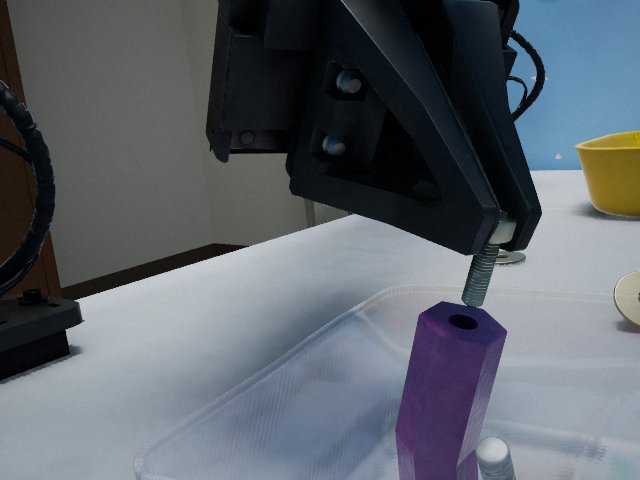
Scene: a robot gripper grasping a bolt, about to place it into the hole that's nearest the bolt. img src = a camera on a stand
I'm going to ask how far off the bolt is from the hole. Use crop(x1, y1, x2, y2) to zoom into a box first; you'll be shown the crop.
crop(390, 200, 550, 360)
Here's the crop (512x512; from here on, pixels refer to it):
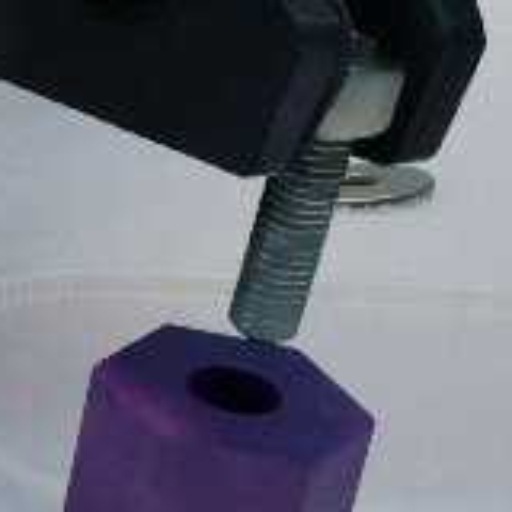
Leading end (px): [260, 328]
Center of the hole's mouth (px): [234, 390]
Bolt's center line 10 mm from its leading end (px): [290, 227]
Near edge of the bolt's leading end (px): [256, 346]
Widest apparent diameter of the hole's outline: 98 px
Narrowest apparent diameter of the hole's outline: 44 px
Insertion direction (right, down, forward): [-0.12, 0.91, 0.39]
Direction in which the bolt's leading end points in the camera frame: [-0.14, 0.88, 0.46]
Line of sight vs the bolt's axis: 60 degrees
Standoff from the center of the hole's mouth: 7.1 mm
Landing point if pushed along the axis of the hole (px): [243, 401]
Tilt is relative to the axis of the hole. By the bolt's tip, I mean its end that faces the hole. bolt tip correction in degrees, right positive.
2
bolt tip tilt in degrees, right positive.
-2
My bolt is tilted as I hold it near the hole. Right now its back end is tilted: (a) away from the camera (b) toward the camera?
b
